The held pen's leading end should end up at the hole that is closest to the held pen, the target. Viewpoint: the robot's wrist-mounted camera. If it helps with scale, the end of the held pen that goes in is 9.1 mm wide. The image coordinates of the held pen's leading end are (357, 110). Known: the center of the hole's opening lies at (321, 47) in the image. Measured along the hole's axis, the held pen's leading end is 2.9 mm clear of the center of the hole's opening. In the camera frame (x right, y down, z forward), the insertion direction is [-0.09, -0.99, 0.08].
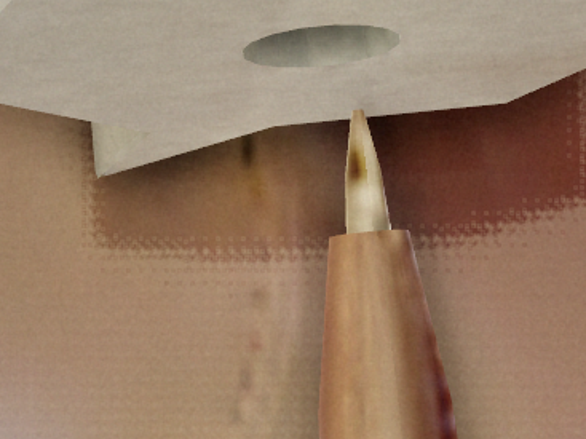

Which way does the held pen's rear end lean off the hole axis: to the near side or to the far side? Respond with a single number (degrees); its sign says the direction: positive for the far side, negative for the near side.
4.5
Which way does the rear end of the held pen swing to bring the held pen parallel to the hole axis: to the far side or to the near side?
near side
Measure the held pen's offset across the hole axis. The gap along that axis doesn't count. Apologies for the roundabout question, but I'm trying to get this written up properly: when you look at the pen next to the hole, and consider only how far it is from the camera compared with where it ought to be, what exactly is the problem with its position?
It's too far from the camera
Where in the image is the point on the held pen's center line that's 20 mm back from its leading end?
(385, 406)
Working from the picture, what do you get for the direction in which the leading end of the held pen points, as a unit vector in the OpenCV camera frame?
[-0.09, -1.00, 0.01]
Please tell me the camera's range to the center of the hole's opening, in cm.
11.4 cm
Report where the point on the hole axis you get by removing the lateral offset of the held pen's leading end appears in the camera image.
(325, 91)
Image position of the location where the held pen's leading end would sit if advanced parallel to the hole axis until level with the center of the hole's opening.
(353, 67)
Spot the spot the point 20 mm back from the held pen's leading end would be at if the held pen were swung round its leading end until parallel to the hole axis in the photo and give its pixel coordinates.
(384, 405)
